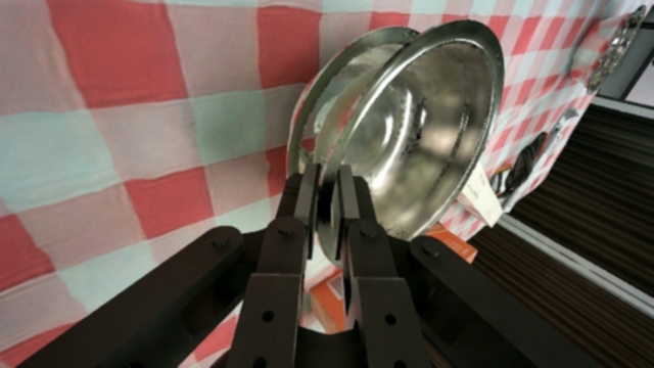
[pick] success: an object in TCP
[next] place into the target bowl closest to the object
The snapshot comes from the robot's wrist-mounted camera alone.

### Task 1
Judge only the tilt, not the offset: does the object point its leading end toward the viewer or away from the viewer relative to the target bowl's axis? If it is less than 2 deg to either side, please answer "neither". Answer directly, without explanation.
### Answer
neither
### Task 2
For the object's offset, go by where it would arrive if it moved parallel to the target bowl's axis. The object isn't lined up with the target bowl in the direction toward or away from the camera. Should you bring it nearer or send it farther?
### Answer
Farther
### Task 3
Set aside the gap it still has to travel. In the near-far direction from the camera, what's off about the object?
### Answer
It's too near the camera.
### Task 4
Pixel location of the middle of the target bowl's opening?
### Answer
(375, 143)
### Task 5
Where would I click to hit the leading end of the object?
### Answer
(365, 137)
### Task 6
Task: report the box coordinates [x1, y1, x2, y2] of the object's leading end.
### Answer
[318, 76, 405, 187]
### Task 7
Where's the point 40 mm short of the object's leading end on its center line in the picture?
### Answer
(417, 165)
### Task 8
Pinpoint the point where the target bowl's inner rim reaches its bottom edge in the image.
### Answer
(331, 218)
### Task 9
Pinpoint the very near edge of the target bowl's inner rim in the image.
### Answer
(312, 108)
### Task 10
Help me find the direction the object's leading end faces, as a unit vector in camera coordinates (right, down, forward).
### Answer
[-0.59, -0.48, 0.65]
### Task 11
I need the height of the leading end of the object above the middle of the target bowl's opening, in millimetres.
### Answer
1.6 mm
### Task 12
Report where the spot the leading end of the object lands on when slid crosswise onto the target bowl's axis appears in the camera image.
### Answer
(376, 144)
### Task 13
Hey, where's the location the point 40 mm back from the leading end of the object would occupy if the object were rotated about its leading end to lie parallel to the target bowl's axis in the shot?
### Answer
(417, 165)
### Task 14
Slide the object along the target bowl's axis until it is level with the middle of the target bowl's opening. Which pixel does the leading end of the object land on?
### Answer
(363, 136)
